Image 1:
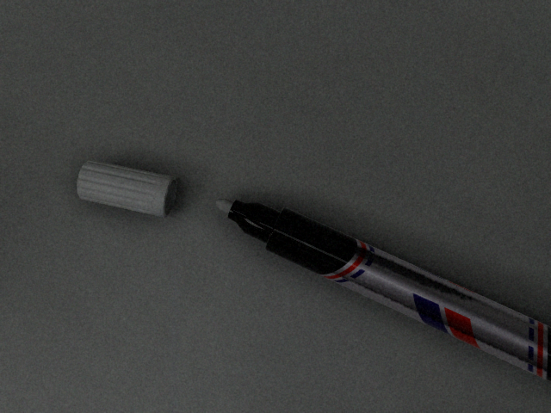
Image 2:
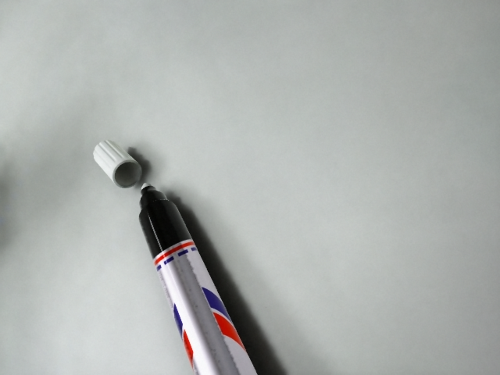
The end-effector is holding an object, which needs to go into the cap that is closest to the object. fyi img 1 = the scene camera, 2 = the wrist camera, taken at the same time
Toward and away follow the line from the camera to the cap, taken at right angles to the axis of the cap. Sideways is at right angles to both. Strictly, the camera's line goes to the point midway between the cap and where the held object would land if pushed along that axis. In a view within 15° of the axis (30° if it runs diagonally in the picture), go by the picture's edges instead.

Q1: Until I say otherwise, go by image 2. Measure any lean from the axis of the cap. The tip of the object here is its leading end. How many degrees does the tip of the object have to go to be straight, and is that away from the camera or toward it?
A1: 1.8°, away from the camera

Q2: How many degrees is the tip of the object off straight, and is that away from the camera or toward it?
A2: 1.8°, toward the camera

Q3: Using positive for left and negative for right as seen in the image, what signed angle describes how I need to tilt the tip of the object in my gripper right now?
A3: 13.0°

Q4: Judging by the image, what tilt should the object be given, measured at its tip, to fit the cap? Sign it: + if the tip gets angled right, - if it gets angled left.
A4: -13.0°

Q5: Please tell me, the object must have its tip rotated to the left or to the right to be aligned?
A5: To the left.

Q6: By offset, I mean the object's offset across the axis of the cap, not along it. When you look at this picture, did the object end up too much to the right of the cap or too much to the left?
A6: right
